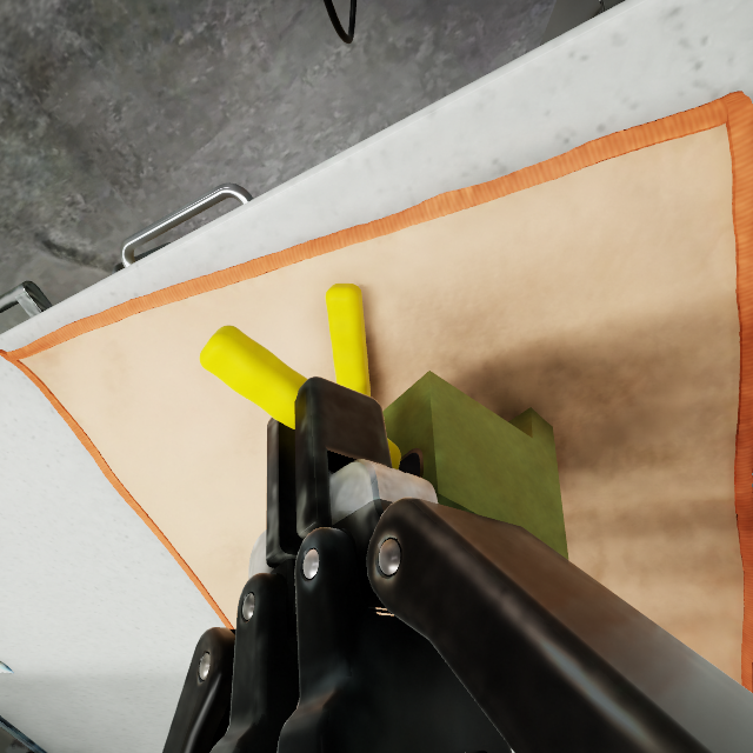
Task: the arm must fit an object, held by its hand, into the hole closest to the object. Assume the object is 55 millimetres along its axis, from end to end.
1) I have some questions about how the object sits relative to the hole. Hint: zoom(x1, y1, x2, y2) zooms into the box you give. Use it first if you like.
zoom(270, 340, 460, 530)
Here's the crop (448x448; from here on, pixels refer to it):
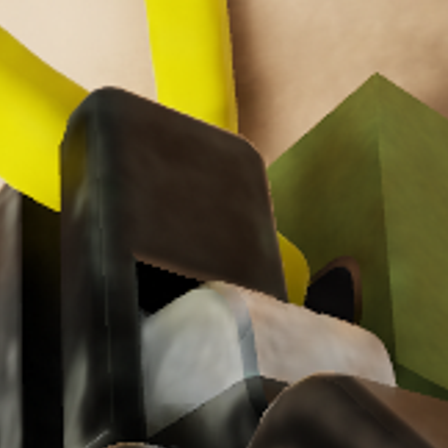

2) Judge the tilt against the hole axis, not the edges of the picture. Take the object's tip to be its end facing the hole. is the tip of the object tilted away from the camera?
no

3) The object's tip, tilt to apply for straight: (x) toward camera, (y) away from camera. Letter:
y

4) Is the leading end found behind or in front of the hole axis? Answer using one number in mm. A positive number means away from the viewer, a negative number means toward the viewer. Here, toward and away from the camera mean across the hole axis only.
6.0

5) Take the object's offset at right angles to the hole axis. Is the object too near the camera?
No

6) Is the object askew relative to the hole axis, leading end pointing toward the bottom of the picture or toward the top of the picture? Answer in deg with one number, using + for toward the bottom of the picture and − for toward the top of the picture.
7
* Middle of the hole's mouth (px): (315, 323)
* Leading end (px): (287, 309)
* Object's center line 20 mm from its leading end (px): (142, 205)
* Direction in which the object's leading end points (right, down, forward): [0.77, 0.59, 0.24]
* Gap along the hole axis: 0.4 mm
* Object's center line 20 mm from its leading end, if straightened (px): (136, 229)
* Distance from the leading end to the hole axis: 6.0 mm
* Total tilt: 10°
